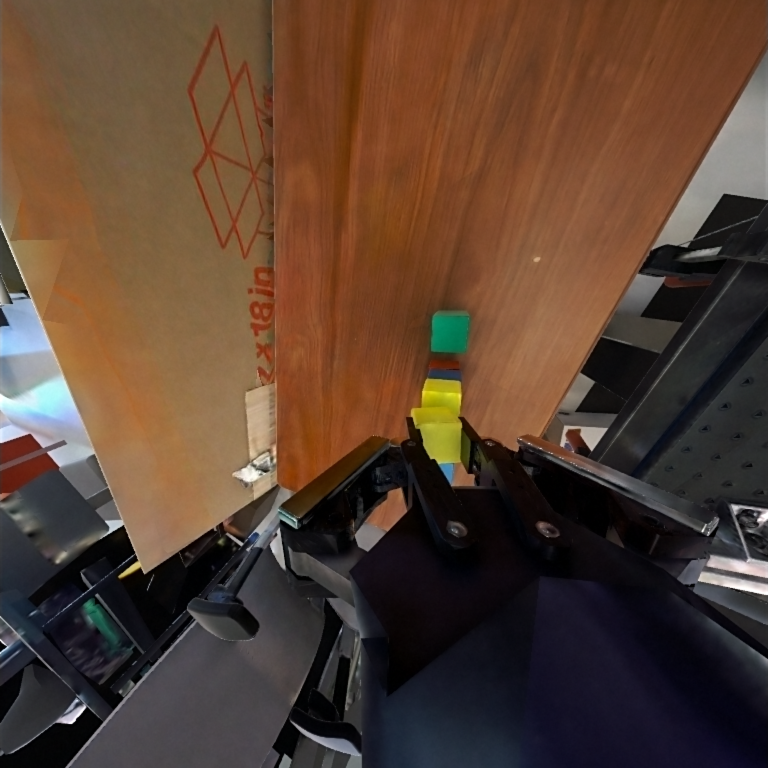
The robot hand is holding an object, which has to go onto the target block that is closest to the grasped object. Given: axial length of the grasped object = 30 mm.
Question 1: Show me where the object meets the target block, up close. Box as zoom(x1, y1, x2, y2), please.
zoom(330, 310, 490, 470)
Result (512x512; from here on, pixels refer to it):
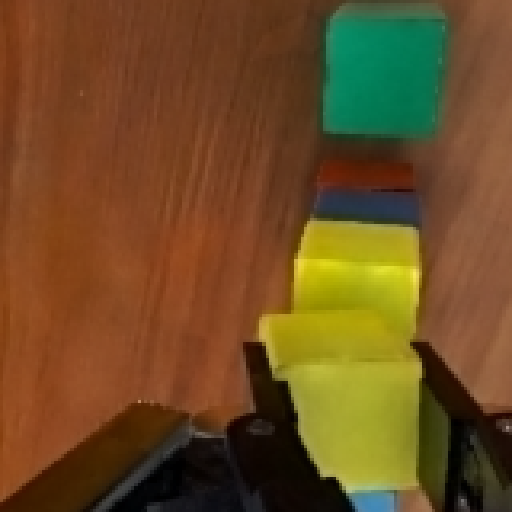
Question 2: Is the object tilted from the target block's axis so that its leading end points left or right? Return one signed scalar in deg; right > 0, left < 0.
-15
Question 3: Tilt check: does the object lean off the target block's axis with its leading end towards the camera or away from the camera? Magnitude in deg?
10 degrees away
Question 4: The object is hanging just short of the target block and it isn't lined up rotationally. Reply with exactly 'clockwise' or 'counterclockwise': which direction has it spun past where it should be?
counterclockwise
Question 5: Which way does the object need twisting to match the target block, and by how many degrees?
Clockwise, 4°
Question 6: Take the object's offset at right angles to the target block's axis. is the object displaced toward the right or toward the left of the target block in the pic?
toward the left
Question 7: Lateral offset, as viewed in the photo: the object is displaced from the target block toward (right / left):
Left
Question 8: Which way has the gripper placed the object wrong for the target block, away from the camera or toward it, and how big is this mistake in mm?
Toward the camera, 5.7 mm.
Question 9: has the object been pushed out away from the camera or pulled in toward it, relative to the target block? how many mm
pulled in toward the camera, 5.7 mm
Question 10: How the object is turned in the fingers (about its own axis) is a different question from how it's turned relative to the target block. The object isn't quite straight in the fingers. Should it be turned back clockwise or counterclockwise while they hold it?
It should be turned back clockwise, 3 degrees.
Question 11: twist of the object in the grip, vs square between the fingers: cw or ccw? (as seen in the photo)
ccw
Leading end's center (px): [322, 367]
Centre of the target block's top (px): [347, 376]
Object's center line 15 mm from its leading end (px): [335, 395]
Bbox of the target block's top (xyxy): [283, 257, 422, 485]
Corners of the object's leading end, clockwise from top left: [259, 313], [384, 306], [384, 420], [263, 426]
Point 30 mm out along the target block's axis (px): [338, 451]
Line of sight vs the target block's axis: 31 degrees
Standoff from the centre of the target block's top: 7.6 mm
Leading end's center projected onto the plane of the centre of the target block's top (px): [325, 351]
